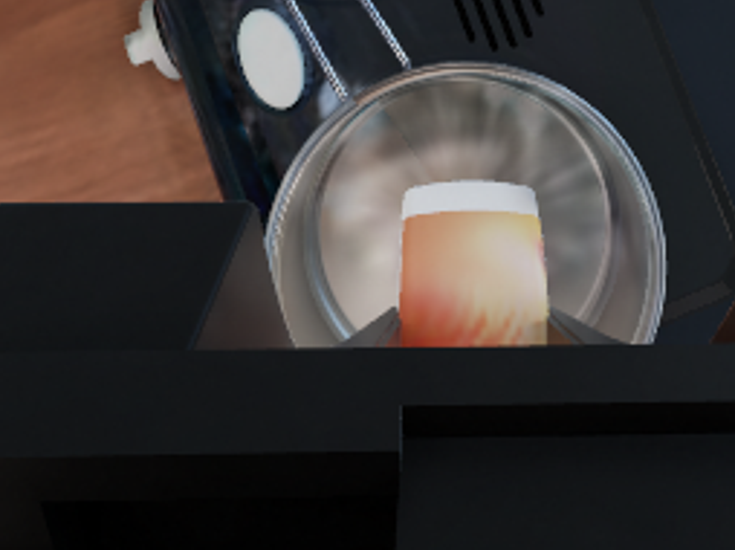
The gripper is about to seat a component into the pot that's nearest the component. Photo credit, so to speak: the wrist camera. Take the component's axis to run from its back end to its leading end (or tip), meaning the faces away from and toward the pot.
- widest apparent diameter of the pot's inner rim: 396 px
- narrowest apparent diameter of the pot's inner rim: 377 px
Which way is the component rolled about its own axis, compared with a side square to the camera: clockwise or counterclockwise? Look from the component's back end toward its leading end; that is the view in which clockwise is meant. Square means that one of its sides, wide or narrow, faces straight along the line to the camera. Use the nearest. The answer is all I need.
clockwise
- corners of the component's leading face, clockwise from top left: (404, 179), (533, 177), (534, 457), (403, 460)
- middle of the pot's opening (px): (467, 268)
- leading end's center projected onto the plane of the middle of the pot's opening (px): (466, 270)
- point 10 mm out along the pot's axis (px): (467, 286)
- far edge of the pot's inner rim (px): (477, 469)
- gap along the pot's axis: 24.4 mm
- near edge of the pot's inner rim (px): (457, 75)
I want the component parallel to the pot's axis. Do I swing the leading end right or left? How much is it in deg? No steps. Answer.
right, 0.3°
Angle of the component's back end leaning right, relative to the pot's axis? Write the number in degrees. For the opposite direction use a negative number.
0.3
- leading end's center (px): (469, 318)
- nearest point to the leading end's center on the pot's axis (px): (469, 315)
